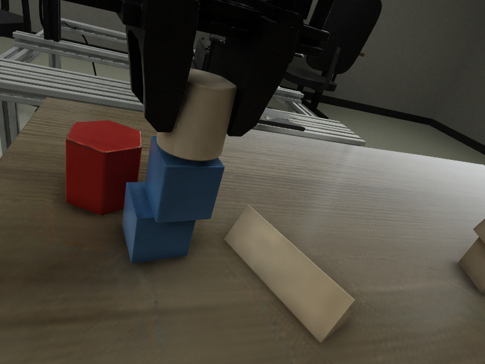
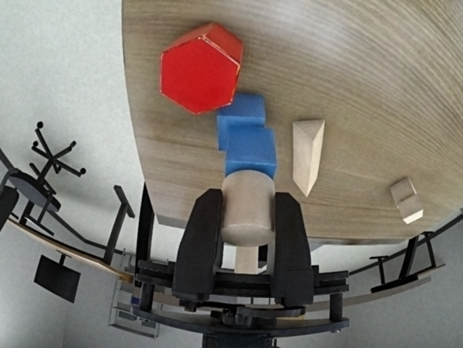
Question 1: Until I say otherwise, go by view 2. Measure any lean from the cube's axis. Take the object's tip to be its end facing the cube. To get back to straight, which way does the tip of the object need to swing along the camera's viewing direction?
Toward the camera
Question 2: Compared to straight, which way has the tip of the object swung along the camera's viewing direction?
Away from the camera
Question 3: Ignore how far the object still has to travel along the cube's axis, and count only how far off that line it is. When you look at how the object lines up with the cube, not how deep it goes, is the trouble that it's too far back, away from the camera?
Yes
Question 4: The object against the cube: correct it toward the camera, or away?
toward the camera
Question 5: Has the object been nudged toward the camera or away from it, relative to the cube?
Away from it
